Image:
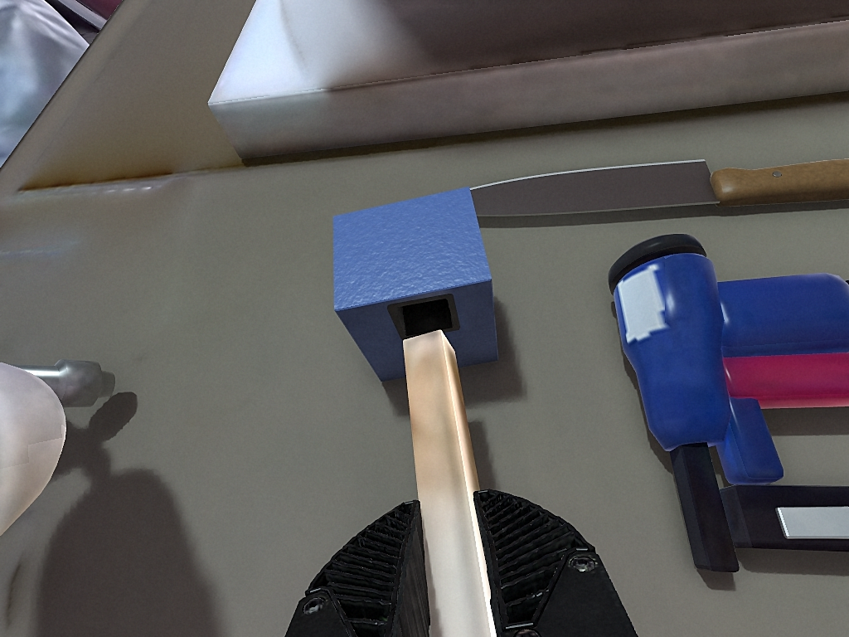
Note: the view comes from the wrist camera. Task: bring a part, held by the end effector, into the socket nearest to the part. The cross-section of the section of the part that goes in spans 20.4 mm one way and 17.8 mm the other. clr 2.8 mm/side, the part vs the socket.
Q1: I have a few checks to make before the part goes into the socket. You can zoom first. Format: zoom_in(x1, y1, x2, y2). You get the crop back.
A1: zoom_in(250, 210, 560, 520)
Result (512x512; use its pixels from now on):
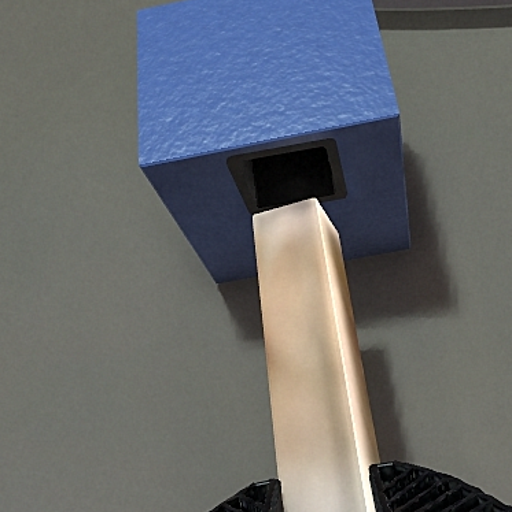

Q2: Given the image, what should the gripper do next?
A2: Swing the part's back end 4° away from the viewer, pivoting on its leading end. Twist it 10° clockwise, as seen from its back end. Then push it straight in.

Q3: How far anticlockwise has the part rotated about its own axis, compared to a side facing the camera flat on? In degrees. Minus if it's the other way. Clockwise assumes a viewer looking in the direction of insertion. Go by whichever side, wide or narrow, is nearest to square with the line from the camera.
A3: 16

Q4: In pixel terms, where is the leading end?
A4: (295, 222)

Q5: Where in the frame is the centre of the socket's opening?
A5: (289, 178)

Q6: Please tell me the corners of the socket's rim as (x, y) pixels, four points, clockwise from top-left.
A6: (237, 161), (325, 144), (337, 194), (257, 209)

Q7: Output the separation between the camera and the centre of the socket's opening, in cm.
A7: 20.5 cm

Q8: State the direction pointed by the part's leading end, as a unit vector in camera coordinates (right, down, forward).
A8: [-0.11, -0.80, 0.59]

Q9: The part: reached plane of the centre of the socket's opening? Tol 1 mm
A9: No

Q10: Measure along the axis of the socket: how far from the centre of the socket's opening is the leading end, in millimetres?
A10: 14.3 mm

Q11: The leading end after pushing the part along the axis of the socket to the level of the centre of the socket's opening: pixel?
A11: (289, 177)

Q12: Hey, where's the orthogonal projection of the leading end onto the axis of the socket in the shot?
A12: (295, 224)

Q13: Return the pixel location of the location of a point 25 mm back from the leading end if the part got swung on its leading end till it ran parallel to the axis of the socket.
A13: (308, 311)
